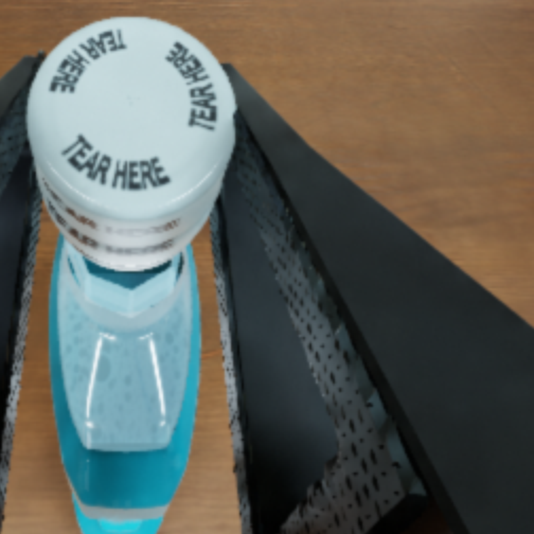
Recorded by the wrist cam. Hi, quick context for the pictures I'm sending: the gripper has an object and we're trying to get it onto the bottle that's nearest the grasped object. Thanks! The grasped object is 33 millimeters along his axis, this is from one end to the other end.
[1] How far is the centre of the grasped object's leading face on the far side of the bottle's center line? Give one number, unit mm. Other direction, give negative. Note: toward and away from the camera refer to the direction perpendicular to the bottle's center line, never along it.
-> +0.3
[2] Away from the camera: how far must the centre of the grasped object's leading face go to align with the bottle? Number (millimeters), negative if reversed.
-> -0.3
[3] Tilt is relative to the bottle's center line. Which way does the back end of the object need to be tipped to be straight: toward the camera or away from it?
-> The back end needs to be tipped away from the camera.
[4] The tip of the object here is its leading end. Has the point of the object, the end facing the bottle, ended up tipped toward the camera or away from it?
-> Away from it
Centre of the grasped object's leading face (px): (128,175)
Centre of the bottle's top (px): (126,227)
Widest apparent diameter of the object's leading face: 173 px
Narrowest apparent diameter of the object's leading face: 163 px
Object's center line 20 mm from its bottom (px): (130,134)
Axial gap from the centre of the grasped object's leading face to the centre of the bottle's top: 20.9 mm
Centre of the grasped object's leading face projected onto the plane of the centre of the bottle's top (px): (126,225)
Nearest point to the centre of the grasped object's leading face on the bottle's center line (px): (129,177)
